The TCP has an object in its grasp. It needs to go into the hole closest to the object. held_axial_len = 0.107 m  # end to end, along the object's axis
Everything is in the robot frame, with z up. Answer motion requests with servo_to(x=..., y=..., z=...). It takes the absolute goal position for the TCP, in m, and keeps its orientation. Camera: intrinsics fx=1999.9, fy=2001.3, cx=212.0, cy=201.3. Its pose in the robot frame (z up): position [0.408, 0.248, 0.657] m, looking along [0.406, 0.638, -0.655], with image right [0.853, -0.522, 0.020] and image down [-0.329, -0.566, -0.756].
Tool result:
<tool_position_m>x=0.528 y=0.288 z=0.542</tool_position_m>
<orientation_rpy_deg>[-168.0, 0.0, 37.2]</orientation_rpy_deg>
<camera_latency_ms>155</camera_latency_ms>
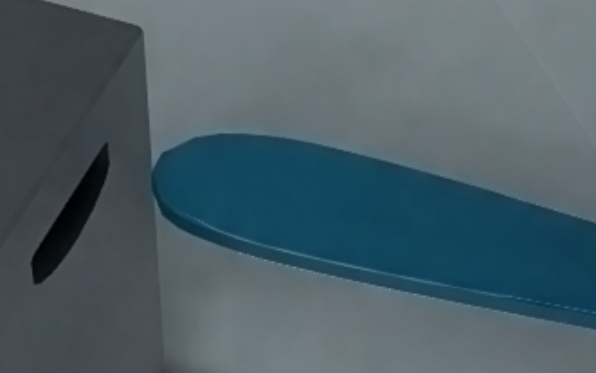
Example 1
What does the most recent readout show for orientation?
[-168.0, 0.0, 37.2]
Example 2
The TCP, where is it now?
x=0.528 y=0.288 z=0.542
